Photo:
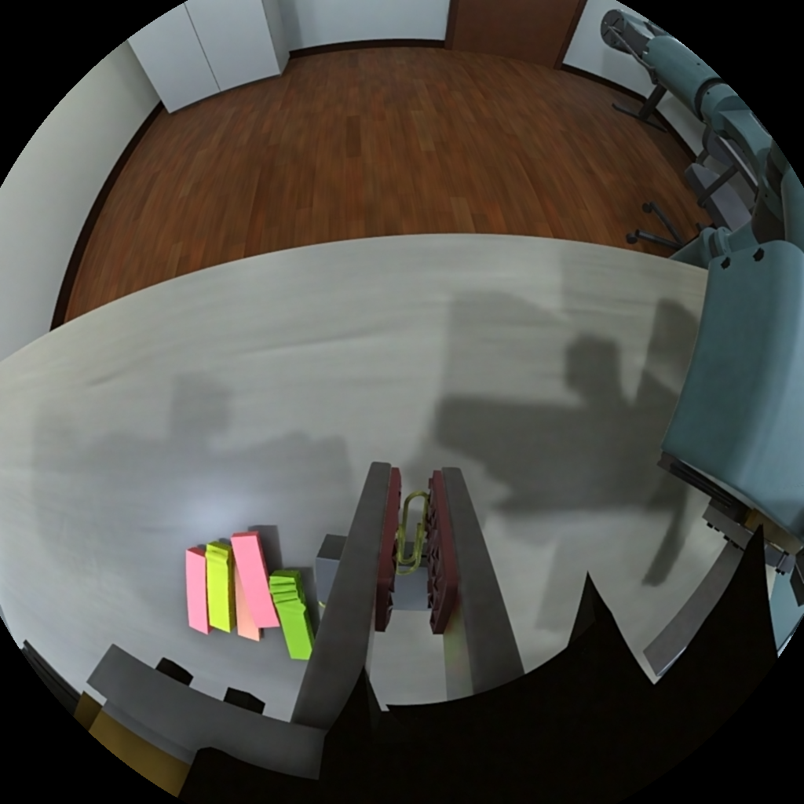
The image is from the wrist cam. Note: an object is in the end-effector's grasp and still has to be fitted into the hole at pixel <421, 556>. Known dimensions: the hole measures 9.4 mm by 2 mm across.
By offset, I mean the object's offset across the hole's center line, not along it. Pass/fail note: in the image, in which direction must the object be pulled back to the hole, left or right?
Right
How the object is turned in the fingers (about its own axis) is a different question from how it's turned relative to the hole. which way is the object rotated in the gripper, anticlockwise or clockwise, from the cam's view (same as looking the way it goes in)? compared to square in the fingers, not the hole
anticlockwise
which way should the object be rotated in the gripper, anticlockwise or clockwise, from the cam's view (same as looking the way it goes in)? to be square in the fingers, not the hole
clockwise
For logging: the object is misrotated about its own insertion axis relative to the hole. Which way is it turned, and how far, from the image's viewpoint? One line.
counterclockwise 22 degrees
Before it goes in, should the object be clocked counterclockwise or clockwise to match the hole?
clockwise
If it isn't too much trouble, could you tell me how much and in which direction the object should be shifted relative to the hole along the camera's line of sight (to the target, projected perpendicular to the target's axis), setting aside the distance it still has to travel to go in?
16 mm away from the camera
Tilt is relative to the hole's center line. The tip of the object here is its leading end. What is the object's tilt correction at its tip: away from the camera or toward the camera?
The tip needs 14° toward the camera.
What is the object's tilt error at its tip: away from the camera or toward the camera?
The tip is off by 14° away from the camera.
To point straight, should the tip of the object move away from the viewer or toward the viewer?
toward
